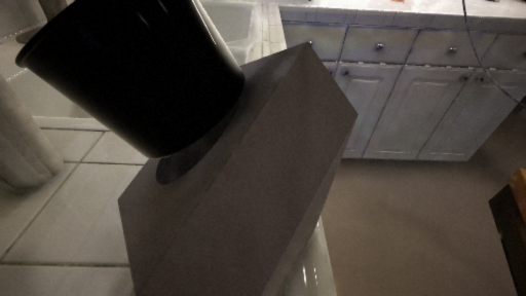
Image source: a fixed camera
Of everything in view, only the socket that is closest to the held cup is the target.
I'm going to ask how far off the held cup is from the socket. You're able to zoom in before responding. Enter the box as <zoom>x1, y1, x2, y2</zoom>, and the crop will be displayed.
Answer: <zoom>50, 0, 340, 290</zoom>
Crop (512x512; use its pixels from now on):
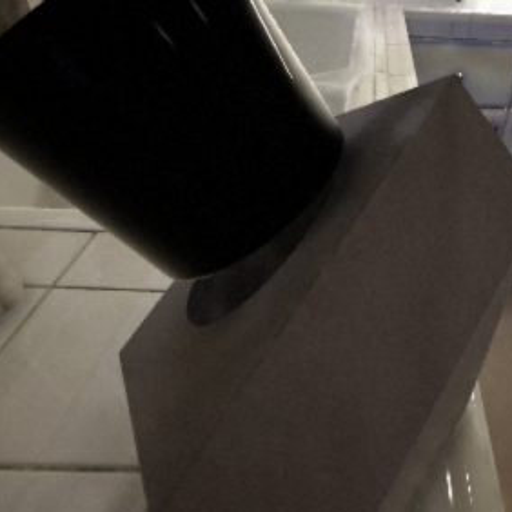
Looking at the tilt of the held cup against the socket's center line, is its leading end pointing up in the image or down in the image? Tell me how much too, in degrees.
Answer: 9 degrees down
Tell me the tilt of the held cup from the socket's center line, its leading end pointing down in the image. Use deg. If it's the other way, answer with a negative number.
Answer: 9
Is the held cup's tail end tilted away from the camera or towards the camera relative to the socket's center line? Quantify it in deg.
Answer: 5 degrees towards
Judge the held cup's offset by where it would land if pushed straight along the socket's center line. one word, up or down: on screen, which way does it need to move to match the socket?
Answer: down
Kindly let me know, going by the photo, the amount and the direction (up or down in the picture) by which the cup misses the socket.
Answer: Up, 6 mm
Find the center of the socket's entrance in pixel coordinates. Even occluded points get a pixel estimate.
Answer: (259,227)
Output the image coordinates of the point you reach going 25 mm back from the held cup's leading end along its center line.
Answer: (199,136)
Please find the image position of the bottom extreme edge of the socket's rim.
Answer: (186,316)
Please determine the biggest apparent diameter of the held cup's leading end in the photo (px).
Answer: 220
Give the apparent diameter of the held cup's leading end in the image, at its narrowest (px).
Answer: 74
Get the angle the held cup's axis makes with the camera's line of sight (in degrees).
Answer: 72
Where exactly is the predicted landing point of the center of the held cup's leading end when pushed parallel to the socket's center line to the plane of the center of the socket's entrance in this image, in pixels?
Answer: (272,213)
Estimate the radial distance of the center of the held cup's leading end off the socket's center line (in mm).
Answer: 7
